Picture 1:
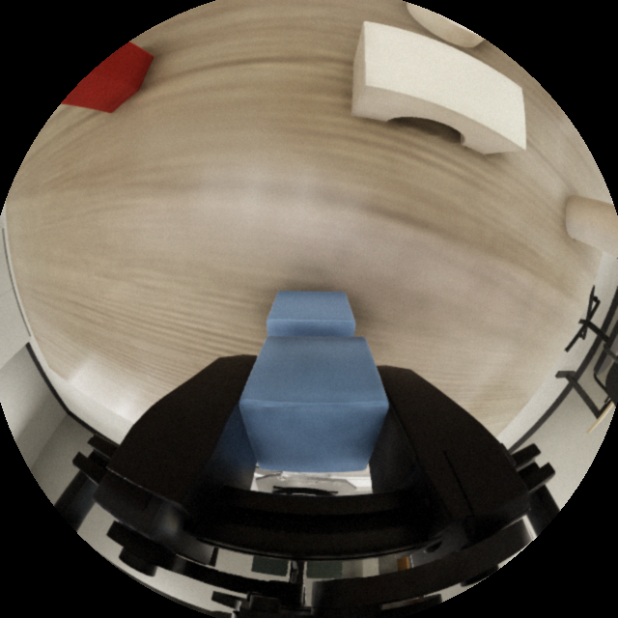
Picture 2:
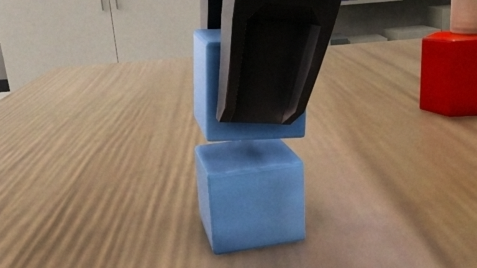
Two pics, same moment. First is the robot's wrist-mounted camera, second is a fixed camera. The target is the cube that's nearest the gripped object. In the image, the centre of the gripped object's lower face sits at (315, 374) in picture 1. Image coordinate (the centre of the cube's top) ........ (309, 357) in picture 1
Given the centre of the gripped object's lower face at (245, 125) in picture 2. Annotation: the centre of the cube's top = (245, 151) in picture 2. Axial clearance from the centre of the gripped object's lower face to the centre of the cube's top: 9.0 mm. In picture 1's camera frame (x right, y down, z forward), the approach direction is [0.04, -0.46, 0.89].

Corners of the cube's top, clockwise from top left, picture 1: (264, 320), (356, 322), (347, 385), (272, 383)
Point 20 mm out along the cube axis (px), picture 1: (307, 401)
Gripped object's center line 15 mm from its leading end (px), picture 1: (315, 409)
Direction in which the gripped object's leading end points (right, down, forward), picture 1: [0.03, -0.38, 0.93]
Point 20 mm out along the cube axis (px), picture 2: (240, 89)
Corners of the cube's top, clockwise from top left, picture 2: (193, 144), (277, 133), (304, 160), (206, 174)
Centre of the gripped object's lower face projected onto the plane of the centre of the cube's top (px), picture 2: (247, 153)
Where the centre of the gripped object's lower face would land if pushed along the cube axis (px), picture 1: (316, 356)
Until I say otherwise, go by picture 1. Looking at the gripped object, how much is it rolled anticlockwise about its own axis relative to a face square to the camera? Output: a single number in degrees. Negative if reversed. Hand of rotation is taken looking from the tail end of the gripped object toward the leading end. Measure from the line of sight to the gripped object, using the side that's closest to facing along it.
0
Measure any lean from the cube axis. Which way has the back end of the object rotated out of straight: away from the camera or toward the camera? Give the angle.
Toward the camera, 5°
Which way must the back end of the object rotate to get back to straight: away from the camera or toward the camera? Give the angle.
Away from the camera, 5°
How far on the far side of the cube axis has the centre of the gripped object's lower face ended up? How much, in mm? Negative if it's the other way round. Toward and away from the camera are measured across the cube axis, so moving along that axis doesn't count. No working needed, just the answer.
-0.4
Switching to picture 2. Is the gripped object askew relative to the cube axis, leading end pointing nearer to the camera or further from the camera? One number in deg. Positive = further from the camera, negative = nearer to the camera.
0
